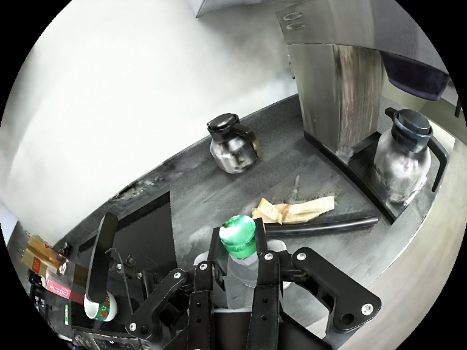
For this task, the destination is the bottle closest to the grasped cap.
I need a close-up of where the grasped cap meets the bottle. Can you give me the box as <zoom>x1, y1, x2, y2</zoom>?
<zoom>190, 200, 290, 300</zoom>
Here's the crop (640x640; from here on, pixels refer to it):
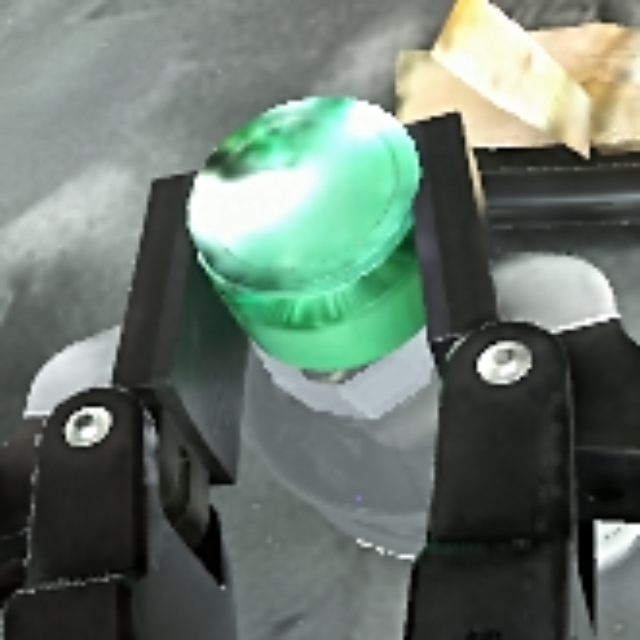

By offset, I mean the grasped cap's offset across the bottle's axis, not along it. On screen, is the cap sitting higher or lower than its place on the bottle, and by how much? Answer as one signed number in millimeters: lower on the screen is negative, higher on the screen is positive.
+2.7 mm

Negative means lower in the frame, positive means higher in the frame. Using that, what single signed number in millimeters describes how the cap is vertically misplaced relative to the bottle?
+2.7 mm

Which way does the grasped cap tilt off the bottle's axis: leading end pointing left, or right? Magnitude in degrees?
2 deg left

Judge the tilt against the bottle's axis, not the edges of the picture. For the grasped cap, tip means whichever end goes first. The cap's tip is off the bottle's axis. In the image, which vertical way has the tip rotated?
Down
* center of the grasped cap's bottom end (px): [341, 272]
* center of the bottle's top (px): [329, 312]
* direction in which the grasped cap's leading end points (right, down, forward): [0.31, 0.80, 0.51]
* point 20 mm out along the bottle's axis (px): [279, 264]
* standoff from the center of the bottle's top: 7.9 mm
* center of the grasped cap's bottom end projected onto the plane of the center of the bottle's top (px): [358, 291]
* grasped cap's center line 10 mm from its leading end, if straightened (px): [317, 246]
